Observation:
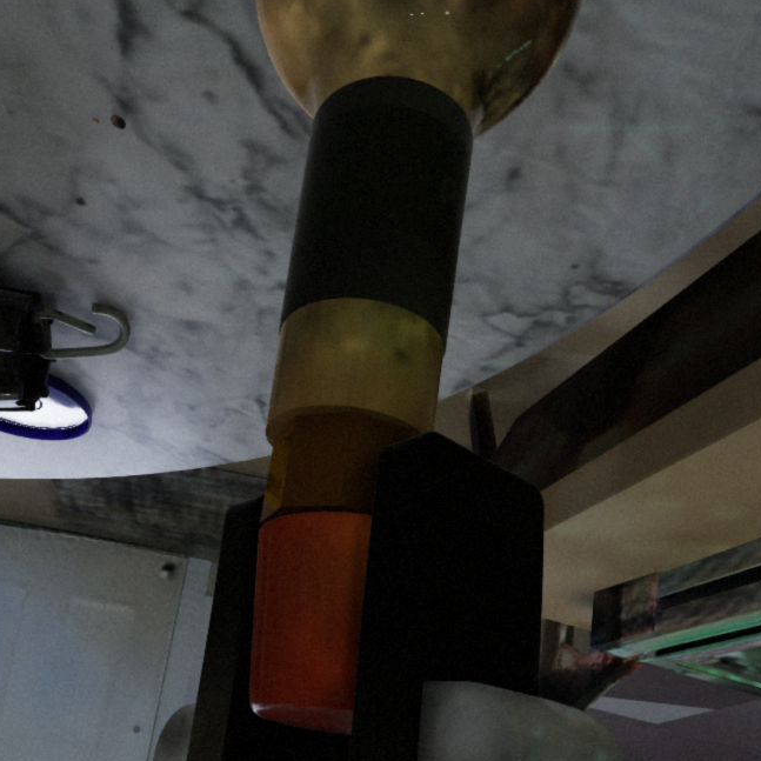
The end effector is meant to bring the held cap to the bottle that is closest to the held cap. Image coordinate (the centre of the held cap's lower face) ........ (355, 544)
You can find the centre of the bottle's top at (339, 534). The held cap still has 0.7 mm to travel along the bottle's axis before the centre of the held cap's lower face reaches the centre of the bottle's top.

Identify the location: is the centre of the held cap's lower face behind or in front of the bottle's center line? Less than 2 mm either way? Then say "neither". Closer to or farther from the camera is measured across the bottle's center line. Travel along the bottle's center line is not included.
neither

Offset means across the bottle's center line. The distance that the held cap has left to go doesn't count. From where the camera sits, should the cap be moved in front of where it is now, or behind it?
in front

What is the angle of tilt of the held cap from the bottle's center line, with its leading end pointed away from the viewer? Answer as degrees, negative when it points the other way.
-0.7
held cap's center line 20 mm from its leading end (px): (336, 710)

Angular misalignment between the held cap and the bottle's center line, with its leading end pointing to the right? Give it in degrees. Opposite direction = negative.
-1.2
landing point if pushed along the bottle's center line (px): (356, 538)
